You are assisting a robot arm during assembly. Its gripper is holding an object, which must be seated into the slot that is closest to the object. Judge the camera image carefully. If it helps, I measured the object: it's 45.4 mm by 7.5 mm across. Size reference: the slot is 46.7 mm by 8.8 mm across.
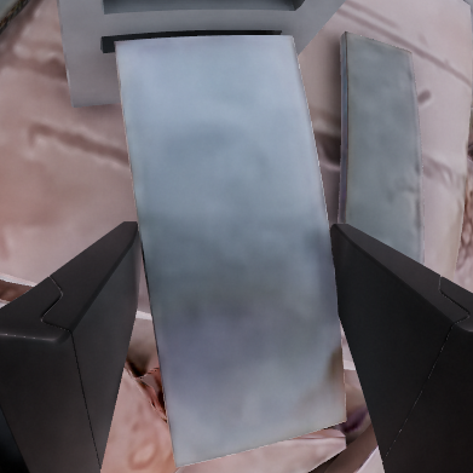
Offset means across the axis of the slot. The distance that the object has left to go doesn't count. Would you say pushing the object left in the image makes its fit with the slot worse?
No
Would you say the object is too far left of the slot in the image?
No
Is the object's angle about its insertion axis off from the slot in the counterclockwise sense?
Yes.
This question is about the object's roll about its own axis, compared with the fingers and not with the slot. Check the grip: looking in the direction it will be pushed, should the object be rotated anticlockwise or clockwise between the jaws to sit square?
It should be rotated anticlockwise between the jaws.
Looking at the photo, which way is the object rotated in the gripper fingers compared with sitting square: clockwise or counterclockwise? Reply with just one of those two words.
clockwise
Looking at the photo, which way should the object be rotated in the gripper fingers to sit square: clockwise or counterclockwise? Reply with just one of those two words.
counterclockwise
